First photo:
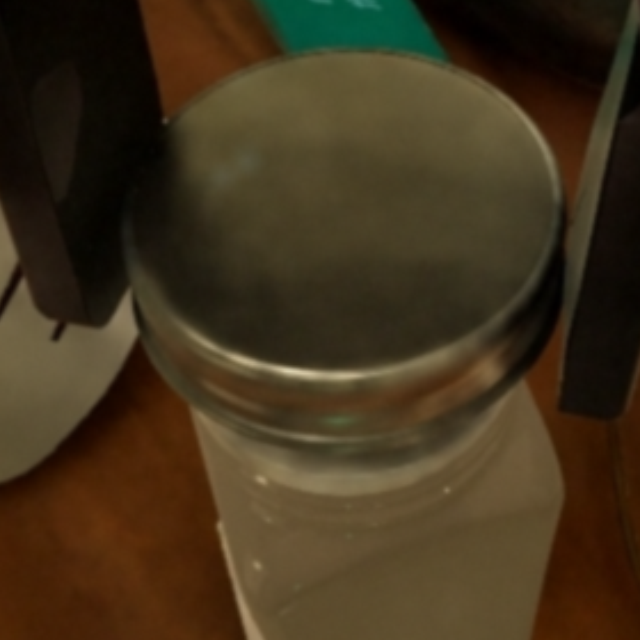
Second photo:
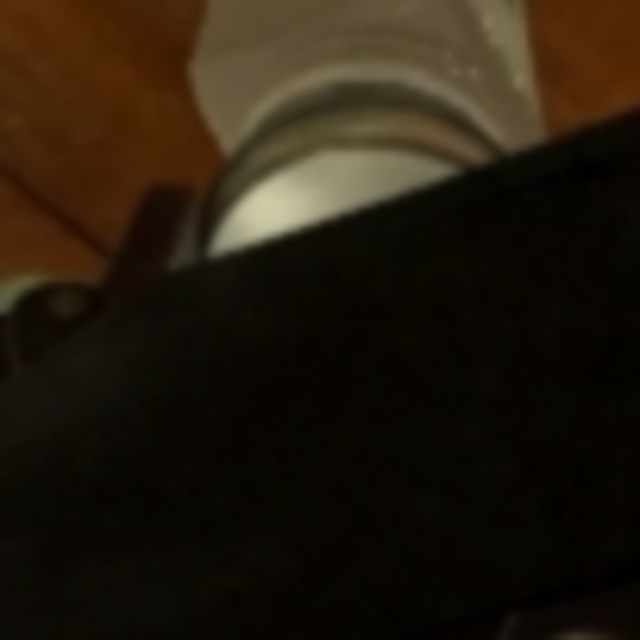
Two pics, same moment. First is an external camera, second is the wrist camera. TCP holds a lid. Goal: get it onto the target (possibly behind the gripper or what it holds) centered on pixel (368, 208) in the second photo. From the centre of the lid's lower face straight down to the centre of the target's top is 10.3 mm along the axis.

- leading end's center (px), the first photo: [350, 265]
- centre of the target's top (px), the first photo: [351, 314]
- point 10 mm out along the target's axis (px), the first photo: [345, 264]
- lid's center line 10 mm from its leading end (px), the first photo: [344, 202]
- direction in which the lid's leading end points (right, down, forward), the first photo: [0.00, 0.59, 0.81]
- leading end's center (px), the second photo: [372, 253]
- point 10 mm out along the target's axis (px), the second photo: [366, 249]
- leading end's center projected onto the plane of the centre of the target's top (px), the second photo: [373, 210]
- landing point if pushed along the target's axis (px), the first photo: [356, 317]

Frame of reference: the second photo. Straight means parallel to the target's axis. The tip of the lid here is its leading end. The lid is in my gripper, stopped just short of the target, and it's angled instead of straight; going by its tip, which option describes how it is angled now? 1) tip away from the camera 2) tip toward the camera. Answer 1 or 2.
1

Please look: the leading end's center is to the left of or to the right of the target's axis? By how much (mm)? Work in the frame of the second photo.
right, 1 mm

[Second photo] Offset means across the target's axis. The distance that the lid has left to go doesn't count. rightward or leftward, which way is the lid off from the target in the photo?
rightward

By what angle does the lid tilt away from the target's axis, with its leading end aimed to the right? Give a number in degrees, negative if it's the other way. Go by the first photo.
0
